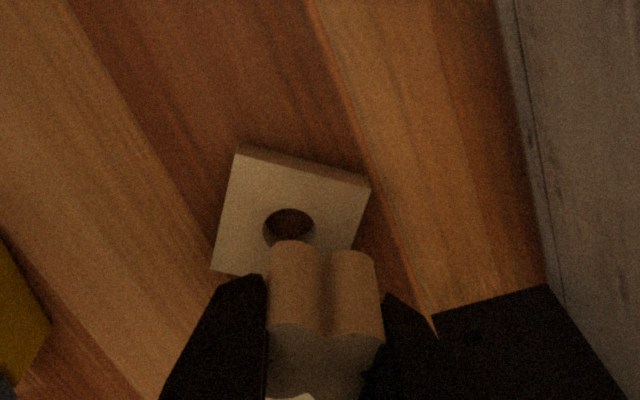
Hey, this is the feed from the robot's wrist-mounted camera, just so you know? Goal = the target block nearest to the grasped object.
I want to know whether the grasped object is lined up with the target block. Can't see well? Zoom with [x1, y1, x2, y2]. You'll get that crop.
[170, 40, 530, 400]
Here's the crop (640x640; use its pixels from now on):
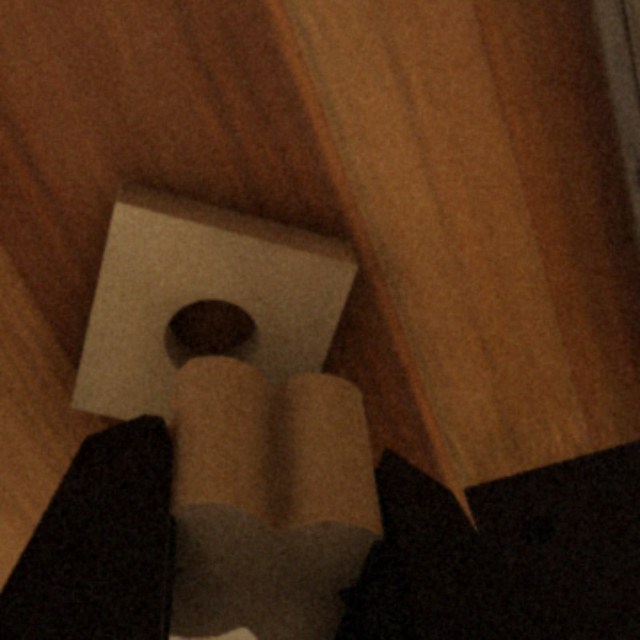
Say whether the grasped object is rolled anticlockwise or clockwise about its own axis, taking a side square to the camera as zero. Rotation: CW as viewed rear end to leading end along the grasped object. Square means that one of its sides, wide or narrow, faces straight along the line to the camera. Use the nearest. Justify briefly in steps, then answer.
Across its leading end, its midline runs from [165, 415] to [348, 445]
Square to the camera, that would run from [164, 431] to [351, 429]
So it's rolled about 13° clockwise
Answer: clockwise
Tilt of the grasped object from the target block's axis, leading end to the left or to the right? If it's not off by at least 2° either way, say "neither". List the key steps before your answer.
Leading end at [258, 430]
20 mm back along its center line: [259, 541]
If it were straight, that would be at [263, 532]
The difference has a component of 4.4 px to the left
At about 8.09 px/mm, that's 4.4 / 8.09 = 0.5 mm
Its rear end leans asin(0.5 / 20) = 1° that way, so its leading end points to the right
Answer: neither
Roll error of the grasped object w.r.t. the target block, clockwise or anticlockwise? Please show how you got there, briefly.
Across its leading end, its midline runs from [165, 415] to [348, 445]
Matched to the target block, that would run from [166, 412] to [346, 449]
So it's rolled about 3° anticlockwise
Answer: anticlockwise
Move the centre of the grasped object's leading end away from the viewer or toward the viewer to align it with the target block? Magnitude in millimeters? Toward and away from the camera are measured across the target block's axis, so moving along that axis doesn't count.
away, 5.7 mm
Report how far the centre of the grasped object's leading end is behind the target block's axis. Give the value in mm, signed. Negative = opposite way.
-5.7
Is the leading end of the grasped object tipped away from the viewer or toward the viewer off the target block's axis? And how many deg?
toward, 5°
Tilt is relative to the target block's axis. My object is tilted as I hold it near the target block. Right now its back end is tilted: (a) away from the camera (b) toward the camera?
a
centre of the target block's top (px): [209, 341]
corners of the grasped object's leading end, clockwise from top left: [181, 347], [372, 381], [325, 503], [151, 477]
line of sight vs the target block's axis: 32°
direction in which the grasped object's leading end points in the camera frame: [-0.01, -0.55, 0.84]
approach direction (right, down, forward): [-0.04, -0.48, 0.88]
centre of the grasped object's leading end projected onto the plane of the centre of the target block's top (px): [251, 313]
